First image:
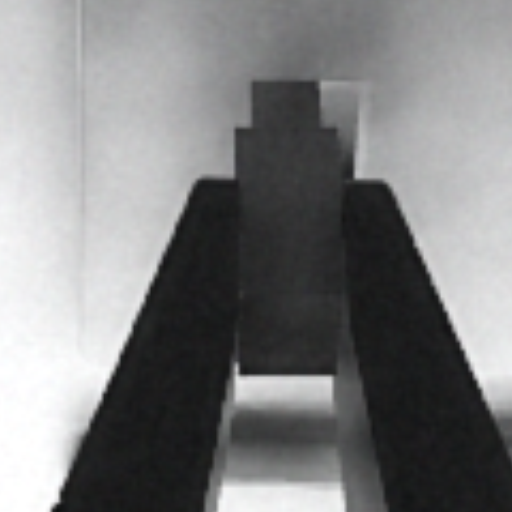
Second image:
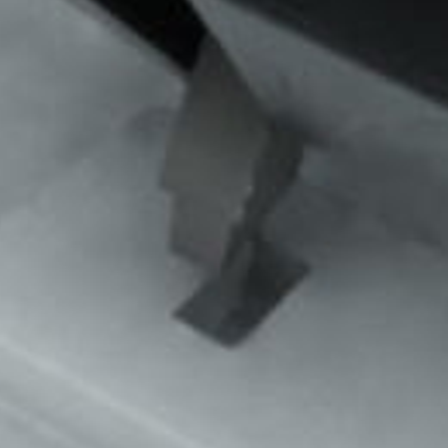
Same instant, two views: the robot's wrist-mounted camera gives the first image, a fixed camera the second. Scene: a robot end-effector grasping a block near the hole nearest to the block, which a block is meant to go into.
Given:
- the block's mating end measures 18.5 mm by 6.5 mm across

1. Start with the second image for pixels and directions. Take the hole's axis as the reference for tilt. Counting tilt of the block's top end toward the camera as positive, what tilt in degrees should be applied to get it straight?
-11.1°

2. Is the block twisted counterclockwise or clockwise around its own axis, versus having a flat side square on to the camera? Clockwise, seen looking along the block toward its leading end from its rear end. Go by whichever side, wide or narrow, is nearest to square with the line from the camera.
clockwise

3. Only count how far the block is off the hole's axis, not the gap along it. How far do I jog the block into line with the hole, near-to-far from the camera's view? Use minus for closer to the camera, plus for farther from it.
-5.3 mm

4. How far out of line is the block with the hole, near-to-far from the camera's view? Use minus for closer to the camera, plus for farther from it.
+5.3 mm

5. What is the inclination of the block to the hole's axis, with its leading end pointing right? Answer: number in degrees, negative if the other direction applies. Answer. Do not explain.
3.9

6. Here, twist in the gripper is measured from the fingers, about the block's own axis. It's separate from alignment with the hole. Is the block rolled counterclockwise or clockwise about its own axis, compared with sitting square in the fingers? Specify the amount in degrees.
2.0 degrees counterclockwise

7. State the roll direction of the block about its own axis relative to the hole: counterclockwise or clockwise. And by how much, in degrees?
2.8 degrees counterclockwise

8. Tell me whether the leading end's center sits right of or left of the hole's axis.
left

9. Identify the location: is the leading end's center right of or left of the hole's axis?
left
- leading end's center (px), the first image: (284, 157)
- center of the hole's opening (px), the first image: (329, 169)
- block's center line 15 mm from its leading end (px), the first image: (287, 256)
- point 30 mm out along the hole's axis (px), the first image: (349, 319)
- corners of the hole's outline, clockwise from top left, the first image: (297, 80), (372, 82), (359, 253), (287, 251)
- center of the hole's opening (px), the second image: (245, 290)
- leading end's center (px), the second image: (234, 211)
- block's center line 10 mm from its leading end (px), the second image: (247, 142)
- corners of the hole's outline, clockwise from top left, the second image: (171, 315), (256, 235), (315, 266), (233, 349)
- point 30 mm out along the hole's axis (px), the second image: (321, 45)
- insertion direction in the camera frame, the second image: [-0.25, 0.69, 0.67]
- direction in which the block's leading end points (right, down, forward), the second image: [-0.15, 0.57, 0.80]
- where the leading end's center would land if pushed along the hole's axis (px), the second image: (222, 253)
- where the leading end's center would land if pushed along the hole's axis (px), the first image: (282, 133)

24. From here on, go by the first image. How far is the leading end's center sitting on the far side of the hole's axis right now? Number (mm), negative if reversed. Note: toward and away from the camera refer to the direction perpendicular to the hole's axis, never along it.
-4.6
